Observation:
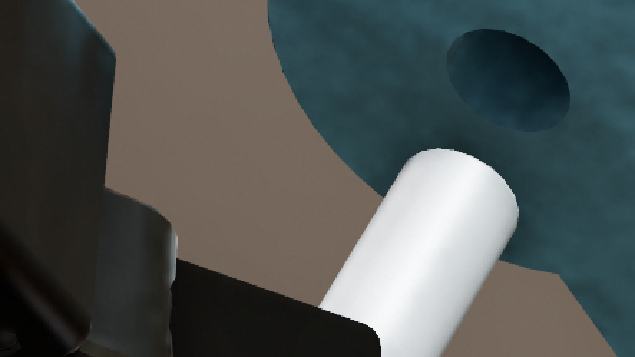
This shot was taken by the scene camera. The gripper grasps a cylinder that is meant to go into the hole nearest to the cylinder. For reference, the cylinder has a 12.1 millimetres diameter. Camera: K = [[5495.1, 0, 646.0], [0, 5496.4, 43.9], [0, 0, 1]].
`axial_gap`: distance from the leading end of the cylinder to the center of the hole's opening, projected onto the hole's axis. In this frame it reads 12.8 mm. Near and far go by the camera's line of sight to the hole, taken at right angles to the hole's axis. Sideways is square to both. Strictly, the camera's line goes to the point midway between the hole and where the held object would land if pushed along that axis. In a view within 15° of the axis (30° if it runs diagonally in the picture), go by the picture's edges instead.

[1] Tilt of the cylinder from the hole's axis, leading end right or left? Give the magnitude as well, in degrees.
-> Left, 0.4°
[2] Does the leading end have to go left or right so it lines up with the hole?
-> Left
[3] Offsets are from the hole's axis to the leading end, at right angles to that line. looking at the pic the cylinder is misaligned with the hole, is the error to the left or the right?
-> to the right
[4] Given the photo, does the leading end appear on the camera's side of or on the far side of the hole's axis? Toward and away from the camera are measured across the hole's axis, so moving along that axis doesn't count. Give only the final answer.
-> Far side
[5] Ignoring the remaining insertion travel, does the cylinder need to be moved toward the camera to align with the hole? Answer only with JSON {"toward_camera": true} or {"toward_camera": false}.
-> {"toward_camera": true}
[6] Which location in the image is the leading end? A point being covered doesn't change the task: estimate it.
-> [461, 194]
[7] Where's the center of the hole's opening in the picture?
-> [508, 80]
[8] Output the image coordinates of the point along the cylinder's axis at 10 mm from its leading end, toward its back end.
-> [419, 266]
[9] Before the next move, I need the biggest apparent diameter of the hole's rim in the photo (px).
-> 134 px
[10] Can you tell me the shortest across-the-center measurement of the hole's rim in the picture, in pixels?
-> 88 px
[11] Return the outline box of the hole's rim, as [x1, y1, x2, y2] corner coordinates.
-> [446, 28, 569, 132]
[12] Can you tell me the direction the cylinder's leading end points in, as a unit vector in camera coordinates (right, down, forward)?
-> [0.37, -0.65, 0.67]
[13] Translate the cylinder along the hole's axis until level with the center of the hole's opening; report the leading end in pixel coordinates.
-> [513, 107]
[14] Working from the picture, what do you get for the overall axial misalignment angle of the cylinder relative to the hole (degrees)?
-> 0.5°
